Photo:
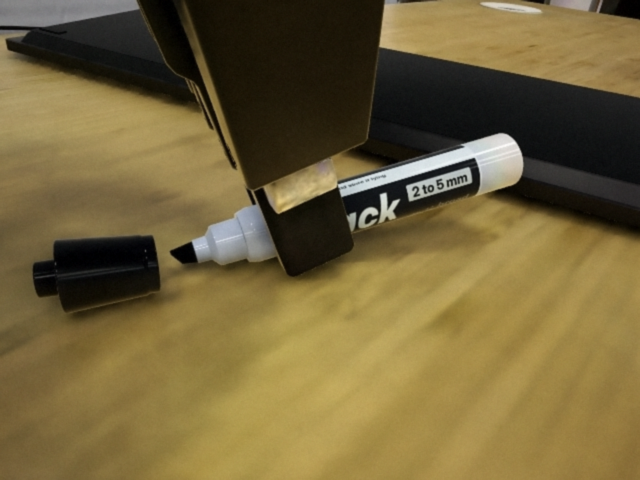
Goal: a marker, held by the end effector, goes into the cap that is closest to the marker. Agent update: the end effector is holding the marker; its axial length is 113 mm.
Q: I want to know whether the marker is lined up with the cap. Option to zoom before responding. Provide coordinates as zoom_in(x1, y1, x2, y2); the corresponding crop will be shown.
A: zoom_in(120, 170, 290, 340)
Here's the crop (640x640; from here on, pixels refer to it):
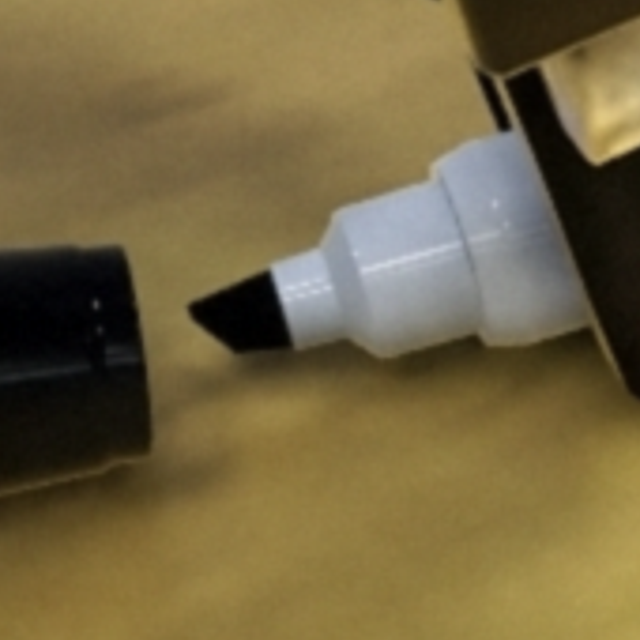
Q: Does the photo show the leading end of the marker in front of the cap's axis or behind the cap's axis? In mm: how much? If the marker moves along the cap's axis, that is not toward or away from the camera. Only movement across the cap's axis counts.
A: Unclear from this view: probably between 0.0 mm and 19.0 mm behind. A closer look or another angle would help.
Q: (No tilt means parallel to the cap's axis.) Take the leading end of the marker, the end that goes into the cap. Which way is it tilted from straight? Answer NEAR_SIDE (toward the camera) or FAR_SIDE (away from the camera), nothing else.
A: FAR_SIDE
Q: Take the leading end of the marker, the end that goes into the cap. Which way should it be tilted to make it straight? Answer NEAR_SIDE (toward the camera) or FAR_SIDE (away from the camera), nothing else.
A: NEAR_SIDE
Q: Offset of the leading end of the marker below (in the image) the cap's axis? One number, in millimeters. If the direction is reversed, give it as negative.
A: -1.2
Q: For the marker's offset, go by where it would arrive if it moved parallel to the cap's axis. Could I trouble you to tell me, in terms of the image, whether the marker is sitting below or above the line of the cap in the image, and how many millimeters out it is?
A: Above, 1.2 mm
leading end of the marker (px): [192, 325]
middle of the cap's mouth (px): [137, 350]
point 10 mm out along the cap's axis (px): [282, 329]
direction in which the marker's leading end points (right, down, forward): [-0.93, 0.29, -0.24]
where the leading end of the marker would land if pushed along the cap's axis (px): [127, 334]
